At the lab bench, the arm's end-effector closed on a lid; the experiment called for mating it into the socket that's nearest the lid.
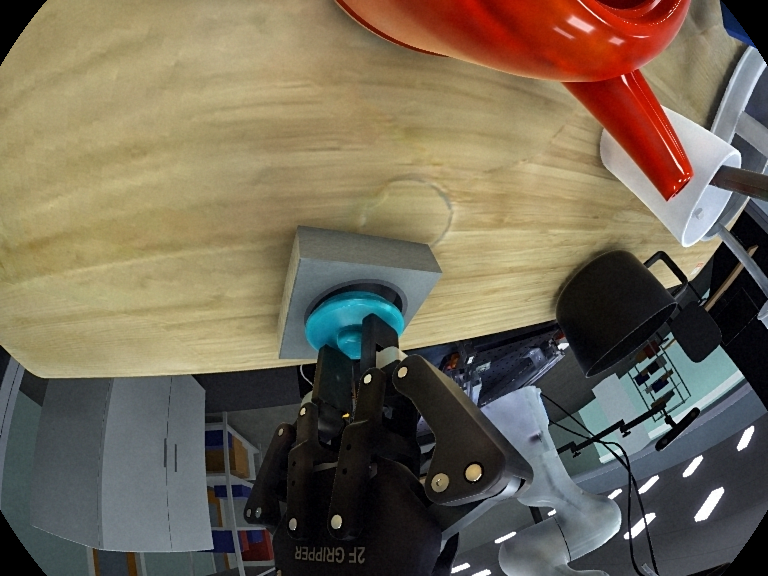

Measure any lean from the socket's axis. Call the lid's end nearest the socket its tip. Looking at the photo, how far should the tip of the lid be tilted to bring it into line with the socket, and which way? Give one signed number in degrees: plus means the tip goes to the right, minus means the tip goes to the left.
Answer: -5°

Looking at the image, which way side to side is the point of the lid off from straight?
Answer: Right

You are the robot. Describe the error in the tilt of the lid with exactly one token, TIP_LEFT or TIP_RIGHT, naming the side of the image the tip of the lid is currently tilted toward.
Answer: TIP_RIGHT

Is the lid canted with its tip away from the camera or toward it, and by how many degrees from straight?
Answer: Tip away from the camera, 3°

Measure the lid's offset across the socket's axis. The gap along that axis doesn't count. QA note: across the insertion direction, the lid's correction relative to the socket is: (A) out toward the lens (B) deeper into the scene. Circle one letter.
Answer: B

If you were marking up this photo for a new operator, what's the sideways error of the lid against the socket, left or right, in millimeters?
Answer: Left, 2.2 mm

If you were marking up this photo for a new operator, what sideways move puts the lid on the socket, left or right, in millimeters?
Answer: Right, 2.2 mm
